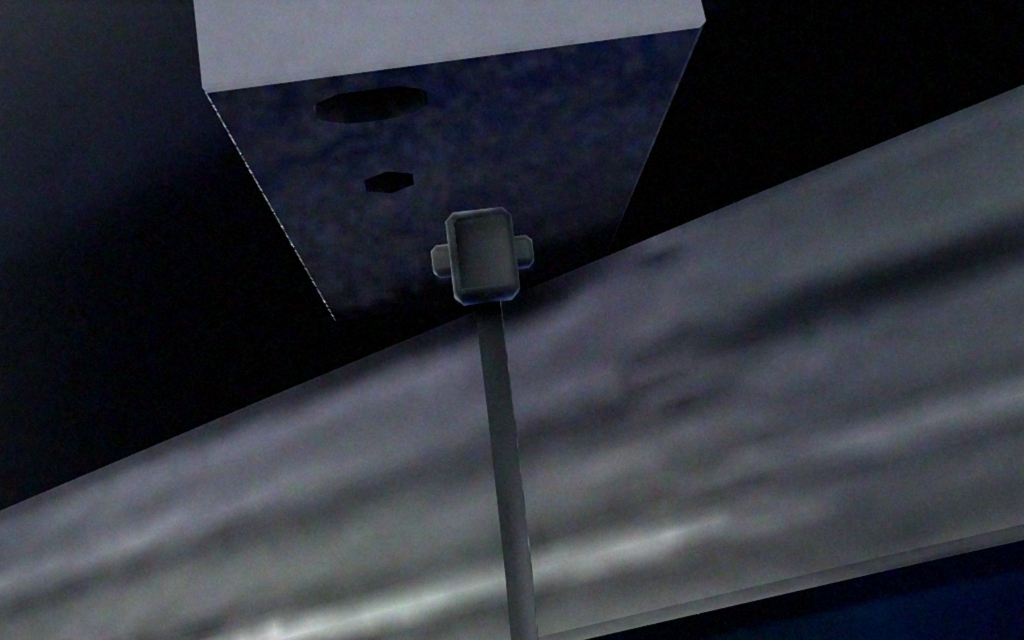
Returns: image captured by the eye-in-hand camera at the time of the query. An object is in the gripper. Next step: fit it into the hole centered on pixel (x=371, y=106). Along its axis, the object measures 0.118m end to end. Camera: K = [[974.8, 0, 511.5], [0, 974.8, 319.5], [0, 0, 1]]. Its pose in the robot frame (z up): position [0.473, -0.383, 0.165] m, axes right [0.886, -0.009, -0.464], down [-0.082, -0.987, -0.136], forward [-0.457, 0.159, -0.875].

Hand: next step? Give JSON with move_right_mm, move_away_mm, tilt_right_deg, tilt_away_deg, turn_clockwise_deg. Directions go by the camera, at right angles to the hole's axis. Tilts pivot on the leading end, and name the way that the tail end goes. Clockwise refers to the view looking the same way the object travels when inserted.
{"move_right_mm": -9.7, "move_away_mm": 0.2, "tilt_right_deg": 5, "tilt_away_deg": -8, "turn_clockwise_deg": 0}

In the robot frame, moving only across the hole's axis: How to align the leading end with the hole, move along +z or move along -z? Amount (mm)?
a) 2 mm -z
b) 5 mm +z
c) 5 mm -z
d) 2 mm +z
b

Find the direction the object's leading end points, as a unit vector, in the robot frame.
[-0.03, 1.00, 0.07]

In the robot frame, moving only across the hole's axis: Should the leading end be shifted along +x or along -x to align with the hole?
-x

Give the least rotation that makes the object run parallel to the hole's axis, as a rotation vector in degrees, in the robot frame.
[-4, -1, 8]
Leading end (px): (477, 212)
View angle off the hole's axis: 63°
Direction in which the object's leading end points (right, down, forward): [-0.07, -0.99, 0.11]
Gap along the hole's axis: 14 mm
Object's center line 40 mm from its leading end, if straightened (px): (541, 590)
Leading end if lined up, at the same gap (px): (389, 226)
